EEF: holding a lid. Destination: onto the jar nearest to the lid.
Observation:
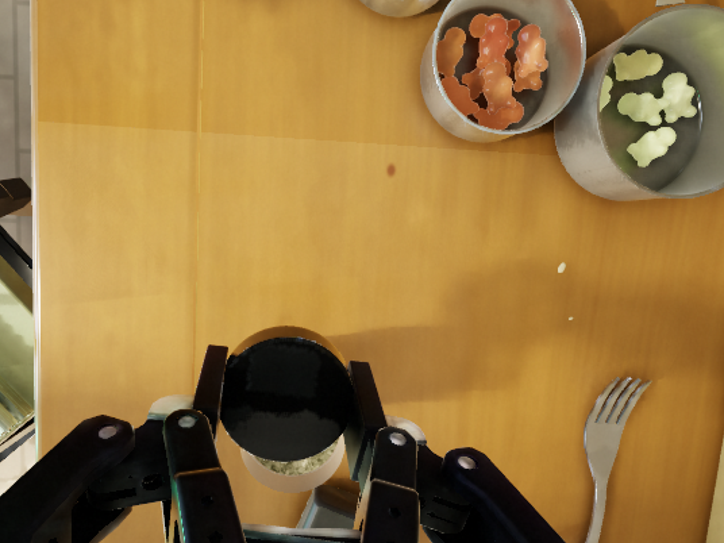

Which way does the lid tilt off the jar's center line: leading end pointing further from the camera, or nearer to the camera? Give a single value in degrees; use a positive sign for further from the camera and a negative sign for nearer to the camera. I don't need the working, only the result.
-8

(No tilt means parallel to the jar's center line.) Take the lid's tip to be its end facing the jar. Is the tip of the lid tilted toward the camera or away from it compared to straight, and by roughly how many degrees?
Toward the camera, 8°

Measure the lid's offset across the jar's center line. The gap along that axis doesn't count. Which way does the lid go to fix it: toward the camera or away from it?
Away from the camera, 24 mm.
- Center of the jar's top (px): [292, 431]
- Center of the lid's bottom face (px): [285, 386]
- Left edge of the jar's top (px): [245, 430]
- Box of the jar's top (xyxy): [246, 386, 338, 474]
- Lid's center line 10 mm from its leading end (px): [286, 399]
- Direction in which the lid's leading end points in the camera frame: [-0.08, -0.26, 0.96]
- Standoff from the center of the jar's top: 20 mm
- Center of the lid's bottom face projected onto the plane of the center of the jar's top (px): [286, 371]
